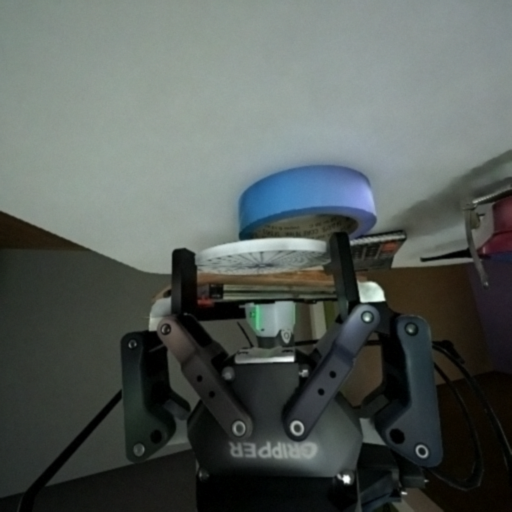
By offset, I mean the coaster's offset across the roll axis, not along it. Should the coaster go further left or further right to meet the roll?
right
